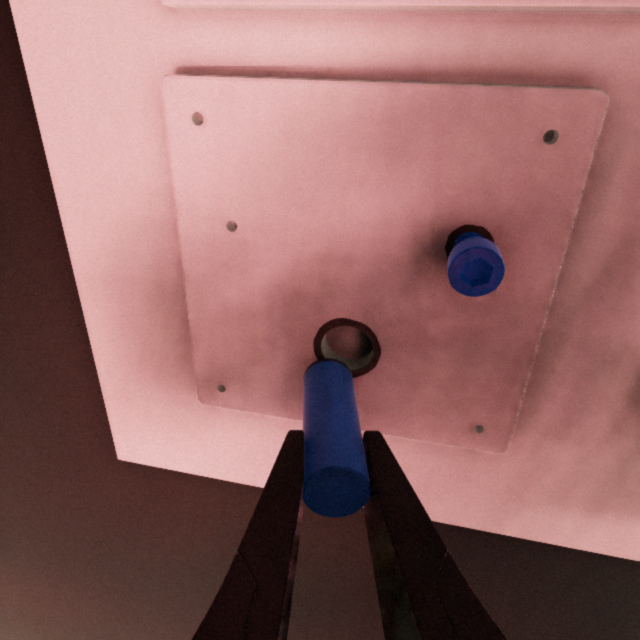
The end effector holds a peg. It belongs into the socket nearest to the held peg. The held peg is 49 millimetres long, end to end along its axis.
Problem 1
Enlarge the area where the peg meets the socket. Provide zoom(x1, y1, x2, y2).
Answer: zoom(190, 260, 440, 510)
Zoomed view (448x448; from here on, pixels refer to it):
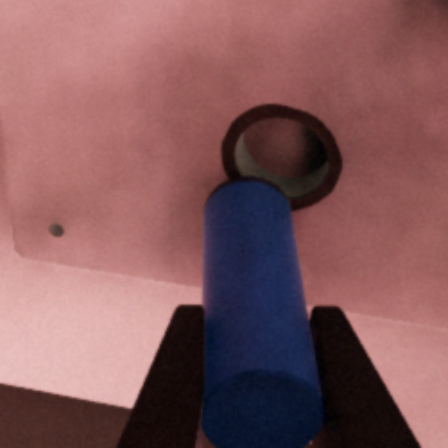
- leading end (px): (246, 212)
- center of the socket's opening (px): (281, 160)
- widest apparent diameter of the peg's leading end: 88 px
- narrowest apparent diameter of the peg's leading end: 74 px
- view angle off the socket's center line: 32°
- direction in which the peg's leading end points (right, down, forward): [-0.02, -0.42, 0.91]
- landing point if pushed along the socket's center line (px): (250, 201)
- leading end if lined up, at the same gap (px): (277, 170)
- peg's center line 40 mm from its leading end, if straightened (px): (191, 372)
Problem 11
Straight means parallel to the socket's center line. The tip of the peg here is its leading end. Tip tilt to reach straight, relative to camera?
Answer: 6° toward the camera.
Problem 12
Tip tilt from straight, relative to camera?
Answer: 6° away from the camera.
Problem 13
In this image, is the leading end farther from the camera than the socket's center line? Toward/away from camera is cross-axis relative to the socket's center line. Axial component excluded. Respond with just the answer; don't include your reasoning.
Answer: yes
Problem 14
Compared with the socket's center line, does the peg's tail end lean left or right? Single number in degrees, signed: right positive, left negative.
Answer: 12
